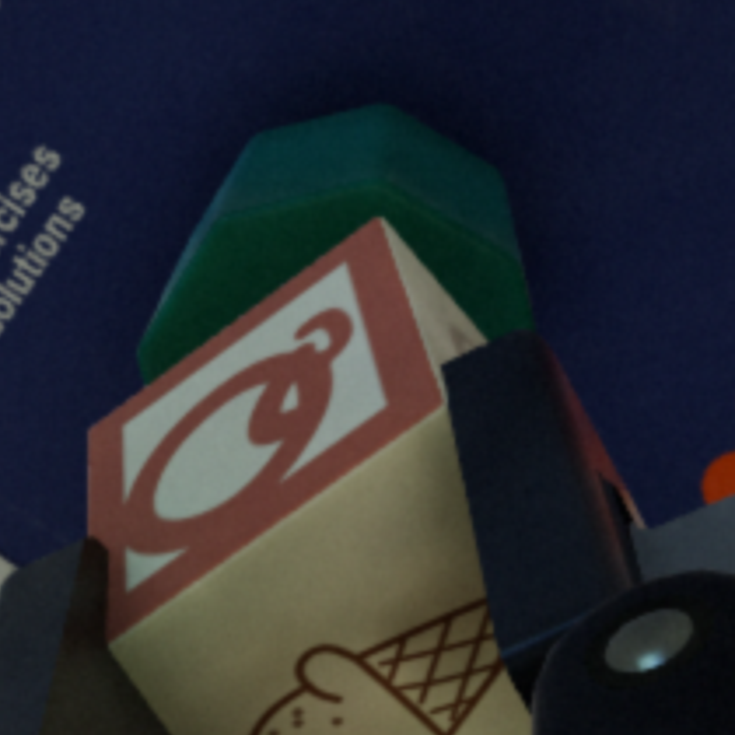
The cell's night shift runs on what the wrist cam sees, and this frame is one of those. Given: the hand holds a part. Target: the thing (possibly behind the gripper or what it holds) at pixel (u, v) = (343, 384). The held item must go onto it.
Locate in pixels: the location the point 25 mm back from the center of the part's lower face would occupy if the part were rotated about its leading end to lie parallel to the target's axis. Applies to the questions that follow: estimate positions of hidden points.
(340, 589)
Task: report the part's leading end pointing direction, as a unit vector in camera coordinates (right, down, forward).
[-0.14, -0.42, 0.90]
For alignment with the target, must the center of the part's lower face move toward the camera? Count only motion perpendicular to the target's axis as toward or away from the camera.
No
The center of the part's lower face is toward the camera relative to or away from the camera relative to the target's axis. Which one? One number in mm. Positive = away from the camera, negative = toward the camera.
-4.4
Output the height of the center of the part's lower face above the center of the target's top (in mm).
28.1 mm
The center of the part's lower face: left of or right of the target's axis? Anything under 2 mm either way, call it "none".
none
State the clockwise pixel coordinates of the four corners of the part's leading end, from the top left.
(84, 429), (379, 210), (599, 471), (323, 663)
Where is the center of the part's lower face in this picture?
(349, 450)
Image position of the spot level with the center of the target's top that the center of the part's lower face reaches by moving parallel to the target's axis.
(357, 342)
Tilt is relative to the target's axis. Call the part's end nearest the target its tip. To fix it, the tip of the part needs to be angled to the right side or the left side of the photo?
It needs to be angled to the right side.
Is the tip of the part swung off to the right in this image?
No.
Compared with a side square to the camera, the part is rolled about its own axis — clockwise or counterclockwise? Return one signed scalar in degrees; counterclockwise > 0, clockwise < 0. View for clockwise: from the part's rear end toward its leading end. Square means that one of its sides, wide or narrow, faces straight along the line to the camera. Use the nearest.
25
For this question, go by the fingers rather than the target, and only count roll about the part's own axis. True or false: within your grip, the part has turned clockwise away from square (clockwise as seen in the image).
False
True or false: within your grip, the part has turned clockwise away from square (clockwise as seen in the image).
False
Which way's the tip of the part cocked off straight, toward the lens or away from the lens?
Toward
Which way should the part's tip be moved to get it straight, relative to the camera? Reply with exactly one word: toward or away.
away
